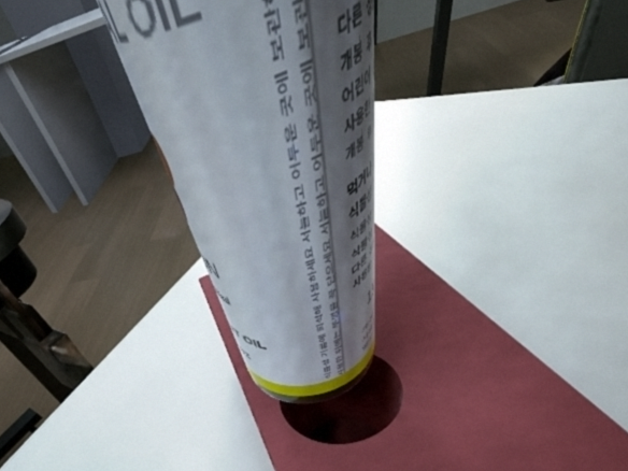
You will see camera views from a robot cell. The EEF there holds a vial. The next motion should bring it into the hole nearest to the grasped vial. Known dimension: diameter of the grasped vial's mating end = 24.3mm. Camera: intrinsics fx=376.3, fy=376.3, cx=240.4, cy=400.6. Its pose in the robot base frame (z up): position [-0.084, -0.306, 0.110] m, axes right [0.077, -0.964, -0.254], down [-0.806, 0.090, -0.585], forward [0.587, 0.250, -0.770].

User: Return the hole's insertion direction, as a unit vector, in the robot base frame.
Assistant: [0.00, 0.00, -1.00]
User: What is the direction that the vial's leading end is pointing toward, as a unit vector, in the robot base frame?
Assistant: [0.01, -0.01, -1.00]
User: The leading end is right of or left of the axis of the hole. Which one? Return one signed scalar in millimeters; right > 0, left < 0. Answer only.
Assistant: -5
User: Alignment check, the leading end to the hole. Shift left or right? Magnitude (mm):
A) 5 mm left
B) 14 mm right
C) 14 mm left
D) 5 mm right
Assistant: D
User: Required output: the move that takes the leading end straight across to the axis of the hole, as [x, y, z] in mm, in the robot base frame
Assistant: [0.0, -4.9, 0.0]
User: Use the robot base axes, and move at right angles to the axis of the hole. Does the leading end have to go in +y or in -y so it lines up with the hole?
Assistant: -y
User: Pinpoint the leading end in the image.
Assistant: x=309, y=357
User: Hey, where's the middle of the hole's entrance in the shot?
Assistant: x=338, y=392
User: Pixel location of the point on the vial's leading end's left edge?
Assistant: x=250, y=366
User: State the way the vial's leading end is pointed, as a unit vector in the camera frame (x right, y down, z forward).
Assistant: [0.26, 0.58, 0.77]
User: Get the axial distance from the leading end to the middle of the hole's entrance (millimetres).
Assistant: 12 mm
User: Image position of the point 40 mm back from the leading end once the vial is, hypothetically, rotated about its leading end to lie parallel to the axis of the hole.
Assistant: x=268, y=117
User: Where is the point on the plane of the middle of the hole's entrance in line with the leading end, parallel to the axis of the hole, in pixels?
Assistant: x=315, y=394
